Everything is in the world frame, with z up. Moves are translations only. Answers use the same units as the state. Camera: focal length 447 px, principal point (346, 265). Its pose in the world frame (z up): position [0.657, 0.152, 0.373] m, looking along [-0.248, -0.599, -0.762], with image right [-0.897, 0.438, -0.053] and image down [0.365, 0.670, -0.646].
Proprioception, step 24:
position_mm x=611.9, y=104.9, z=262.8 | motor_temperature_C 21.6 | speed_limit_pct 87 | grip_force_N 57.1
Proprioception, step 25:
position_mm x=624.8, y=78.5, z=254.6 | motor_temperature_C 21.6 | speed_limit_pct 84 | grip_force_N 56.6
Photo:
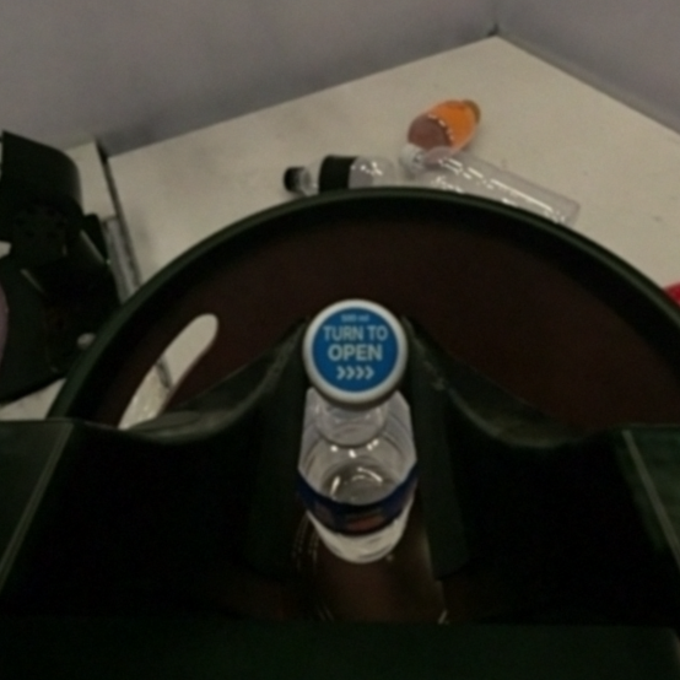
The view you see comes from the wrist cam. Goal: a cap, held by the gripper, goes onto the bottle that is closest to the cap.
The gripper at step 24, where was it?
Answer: x=611.9, y=104.9, z=262.8

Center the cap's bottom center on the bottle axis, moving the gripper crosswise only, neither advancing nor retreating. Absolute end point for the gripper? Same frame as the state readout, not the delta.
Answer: x=626.7, y=73.3, z=254.6

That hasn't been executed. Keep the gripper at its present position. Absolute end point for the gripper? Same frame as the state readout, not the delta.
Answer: x=624.8, y=78.5, z=254.6
